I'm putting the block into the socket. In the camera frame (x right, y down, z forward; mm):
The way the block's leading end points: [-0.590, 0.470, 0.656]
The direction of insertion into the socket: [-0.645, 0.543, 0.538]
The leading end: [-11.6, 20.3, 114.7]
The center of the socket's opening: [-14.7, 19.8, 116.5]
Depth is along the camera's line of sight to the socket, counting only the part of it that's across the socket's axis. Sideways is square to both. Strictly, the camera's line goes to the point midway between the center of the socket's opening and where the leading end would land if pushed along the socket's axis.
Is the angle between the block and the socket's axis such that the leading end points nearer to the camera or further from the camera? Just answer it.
Further
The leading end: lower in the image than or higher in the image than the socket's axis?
Lower
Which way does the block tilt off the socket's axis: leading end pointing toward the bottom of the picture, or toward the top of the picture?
Up
